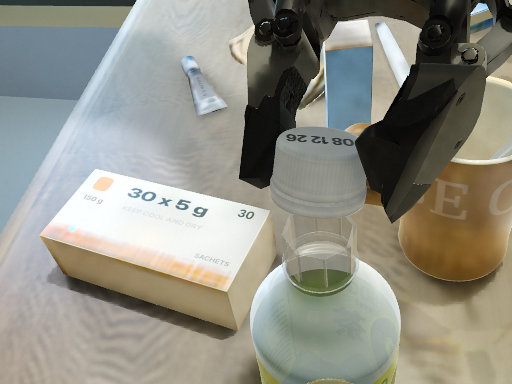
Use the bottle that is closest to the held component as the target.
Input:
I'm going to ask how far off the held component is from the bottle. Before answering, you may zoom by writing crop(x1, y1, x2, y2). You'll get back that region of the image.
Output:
crop(190, 100, 390, 300)
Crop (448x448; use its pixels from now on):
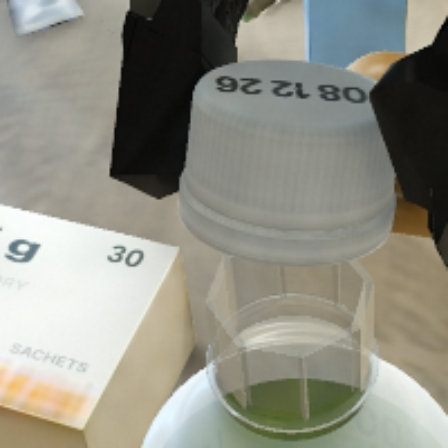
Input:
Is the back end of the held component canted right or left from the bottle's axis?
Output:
right
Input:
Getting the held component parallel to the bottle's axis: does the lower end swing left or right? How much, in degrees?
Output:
right, 10°
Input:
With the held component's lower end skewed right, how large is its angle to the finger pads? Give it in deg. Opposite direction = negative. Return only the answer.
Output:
0
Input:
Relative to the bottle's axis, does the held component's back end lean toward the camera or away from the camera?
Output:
away
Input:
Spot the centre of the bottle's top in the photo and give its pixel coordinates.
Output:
(289, 290)
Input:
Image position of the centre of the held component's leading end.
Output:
(282, 221)
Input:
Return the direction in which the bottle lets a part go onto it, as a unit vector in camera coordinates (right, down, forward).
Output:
[0.12, 0.70, 0.71]
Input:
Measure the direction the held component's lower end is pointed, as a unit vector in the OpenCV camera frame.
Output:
[-0.07, 0.90, 0.42]
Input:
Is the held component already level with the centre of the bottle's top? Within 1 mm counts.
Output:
no
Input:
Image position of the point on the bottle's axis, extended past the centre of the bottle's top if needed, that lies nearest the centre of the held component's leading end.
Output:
(284, 224)
